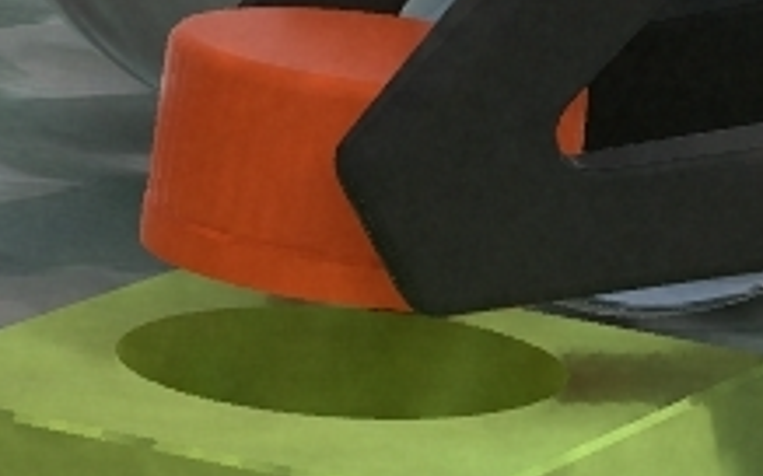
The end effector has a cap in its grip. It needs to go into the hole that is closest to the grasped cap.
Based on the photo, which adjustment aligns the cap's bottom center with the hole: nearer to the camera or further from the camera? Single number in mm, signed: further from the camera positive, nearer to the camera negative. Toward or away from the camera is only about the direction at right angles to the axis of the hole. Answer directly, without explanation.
0.1
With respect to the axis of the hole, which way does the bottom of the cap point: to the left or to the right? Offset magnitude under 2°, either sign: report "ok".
left
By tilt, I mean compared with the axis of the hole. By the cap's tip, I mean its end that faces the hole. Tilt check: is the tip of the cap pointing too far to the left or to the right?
left
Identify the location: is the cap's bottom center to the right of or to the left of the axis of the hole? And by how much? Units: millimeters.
right, 0.5 mm
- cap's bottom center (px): (355, 258)
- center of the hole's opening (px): (343, 360)
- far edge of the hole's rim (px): (346, 307)
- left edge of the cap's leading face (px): (139, 233)
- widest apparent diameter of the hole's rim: 453 px
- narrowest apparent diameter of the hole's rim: 110 px
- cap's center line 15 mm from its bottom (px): (378, 66)
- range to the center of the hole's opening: 43.2 cm
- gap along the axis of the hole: 8.1 mm
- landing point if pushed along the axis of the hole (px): (349, 361)
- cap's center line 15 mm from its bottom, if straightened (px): (368, 65)
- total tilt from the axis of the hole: 3°
